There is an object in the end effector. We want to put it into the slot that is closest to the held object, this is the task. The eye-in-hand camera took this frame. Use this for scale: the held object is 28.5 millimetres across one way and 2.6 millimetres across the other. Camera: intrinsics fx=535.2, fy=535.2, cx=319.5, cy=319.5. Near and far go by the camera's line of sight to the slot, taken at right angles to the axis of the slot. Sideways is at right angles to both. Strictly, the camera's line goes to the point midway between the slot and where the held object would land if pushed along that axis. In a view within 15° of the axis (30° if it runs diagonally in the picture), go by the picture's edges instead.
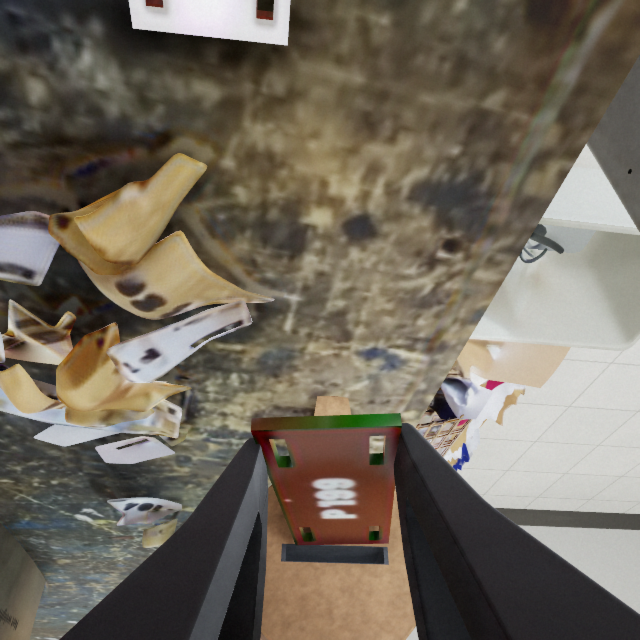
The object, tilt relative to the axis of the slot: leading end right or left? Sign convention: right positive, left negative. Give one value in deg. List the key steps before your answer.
Leading end at [341, 540]
50 mm back along its center line: [333, 480]
If it were straight, that would be at [366, 470]
The difference has a component of 28.0 px left
At about 4.3 px/mm, that's 28.0 / 4.3 = 6.5 mm
Its rear end leans asin(6.5 / 50) = 7° that way, so its leading end points right
So: 7

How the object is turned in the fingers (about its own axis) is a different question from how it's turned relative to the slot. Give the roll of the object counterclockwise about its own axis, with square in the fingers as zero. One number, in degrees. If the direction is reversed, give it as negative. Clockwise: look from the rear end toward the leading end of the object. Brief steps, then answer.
Across its leading end, its midline runs from [295, 541] to [388, 539]
Square in the fingers, that would run from [295, 542] to [388, 537]
So it's rolled about 2° clockwise
So: -2

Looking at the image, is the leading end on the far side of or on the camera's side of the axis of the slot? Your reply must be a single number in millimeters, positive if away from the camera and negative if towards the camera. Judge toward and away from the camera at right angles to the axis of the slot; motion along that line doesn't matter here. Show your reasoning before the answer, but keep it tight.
Leading end at [341, 540], slot at [335, 554]
Gap along the axis ≈ 5.4 mm
Pushed straight in, it lands at [339, 545]
Its miss has a component of 9.6 px away from the camera
Scale that way ≈ 3.24 px/mm
Offset = 9.6 / 3.24 = 3.0 mm
So: 3.0

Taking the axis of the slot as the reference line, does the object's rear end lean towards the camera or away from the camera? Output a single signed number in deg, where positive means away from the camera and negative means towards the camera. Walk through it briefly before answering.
Leading end at [341, 540]
50 mm back along its center line: [333, 480]
If it were straight, that would be at [366, 470]
The difference has a component of 20.1 px towards the camera
At about 3.96 px/mm, that's 20.1 / 3.96 = 5.1 mm
Its rear end leans asin(5.1 / 50) = 6° that way, so its leading end points away from the camera
So: -6

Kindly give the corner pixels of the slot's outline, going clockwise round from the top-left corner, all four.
[286, 544], [383, 547], [384, 563], [285, 560]

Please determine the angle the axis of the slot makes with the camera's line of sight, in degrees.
18 degrees

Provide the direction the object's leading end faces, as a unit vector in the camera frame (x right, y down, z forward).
[0.07, 0.61, 0.79]

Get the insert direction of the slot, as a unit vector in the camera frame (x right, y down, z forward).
[-0.09, 0.64, 0.76]

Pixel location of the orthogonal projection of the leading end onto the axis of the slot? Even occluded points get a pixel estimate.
[337, 548]
